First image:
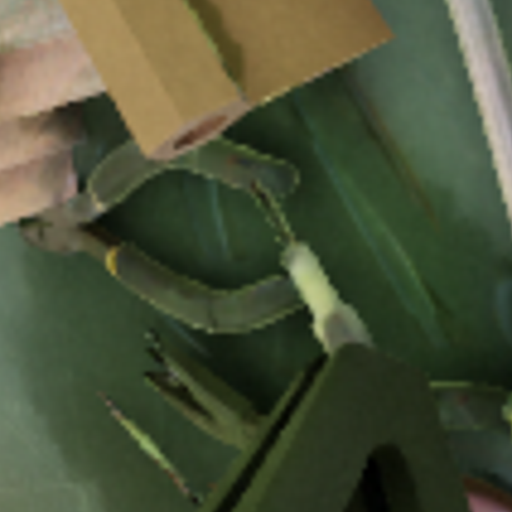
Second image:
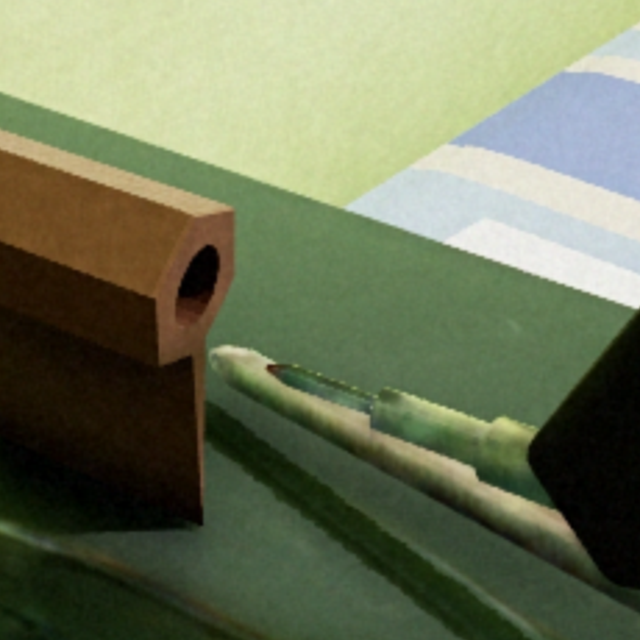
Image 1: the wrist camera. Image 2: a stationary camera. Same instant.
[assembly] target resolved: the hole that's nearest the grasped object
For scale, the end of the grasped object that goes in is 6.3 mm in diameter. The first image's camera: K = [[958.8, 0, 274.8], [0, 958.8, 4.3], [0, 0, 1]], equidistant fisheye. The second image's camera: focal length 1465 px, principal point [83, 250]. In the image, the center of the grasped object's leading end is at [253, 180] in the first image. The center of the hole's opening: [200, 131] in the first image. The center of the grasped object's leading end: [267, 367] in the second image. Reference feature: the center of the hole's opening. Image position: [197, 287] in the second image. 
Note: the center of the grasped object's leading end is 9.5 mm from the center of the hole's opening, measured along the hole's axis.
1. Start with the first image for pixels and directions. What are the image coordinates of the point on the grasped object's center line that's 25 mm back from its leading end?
[337, 326]
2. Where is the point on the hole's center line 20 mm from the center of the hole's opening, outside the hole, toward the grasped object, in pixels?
[271, 249]
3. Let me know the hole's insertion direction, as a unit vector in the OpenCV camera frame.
[-0.52, -0.81, 0.29]
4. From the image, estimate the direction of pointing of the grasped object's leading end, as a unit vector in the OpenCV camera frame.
[-0.49, -0.82, 0.29]
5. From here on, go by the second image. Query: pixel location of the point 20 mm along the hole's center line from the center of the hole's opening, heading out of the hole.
[379, 353]
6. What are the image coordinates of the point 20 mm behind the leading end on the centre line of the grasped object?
[458, 437]
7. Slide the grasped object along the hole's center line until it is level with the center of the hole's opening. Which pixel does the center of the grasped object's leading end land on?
[184, 335]
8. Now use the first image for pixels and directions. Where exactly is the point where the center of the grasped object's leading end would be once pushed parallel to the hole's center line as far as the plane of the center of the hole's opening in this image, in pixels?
[221, 126]
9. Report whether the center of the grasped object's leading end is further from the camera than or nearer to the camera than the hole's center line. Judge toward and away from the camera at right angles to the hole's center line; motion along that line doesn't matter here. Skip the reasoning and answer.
further
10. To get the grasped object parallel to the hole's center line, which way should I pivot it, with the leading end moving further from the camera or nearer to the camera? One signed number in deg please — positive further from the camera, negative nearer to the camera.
0
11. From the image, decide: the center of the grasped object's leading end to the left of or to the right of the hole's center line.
right
